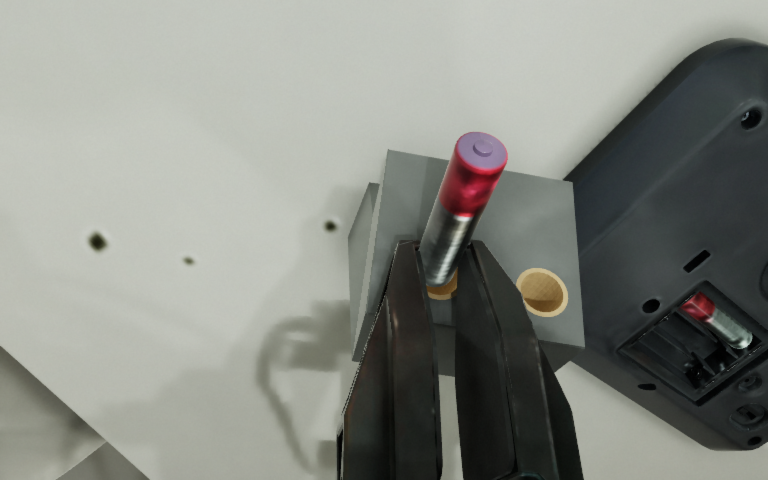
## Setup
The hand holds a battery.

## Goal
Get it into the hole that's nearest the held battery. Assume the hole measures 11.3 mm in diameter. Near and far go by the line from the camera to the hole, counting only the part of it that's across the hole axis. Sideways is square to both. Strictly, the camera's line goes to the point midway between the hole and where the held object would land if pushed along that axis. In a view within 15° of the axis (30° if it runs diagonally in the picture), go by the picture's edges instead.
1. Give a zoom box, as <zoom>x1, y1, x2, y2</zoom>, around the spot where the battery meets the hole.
<zoom>360, 160, 540, 340</zoom>
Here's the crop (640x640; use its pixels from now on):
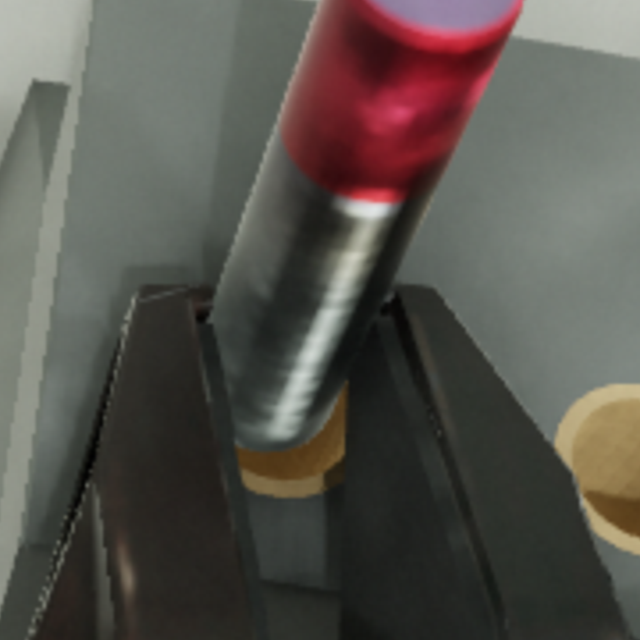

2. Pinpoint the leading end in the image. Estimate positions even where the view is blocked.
(257, 394)

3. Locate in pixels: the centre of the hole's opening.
(278, 408)

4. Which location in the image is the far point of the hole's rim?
(307, 347)

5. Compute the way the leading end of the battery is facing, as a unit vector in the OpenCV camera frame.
[-0.15, 0.57, 0.81]

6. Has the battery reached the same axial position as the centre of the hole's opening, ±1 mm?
No

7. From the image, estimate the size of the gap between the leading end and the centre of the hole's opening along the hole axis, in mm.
3.4 mm

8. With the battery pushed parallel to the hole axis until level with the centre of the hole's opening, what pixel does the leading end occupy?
(247, 416)

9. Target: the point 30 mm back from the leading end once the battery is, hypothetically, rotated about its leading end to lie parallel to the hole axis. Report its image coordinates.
(368, 155)

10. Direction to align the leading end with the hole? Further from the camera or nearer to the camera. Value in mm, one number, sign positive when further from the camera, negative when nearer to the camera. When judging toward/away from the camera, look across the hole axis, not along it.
1.7

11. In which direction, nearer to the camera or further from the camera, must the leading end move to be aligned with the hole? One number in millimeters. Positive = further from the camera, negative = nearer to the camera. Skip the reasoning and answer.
1.7

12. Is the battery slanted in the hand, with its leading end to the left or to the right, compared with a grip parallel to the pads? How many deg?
0°

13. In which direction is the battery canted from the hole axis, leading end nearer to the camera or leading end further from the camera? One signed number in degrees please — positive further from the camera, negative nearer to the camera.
-4

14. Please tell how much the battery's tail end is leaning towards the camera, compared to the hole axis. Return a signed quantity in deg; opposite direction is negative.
-4

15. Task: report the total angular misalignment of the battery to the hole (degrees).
5°
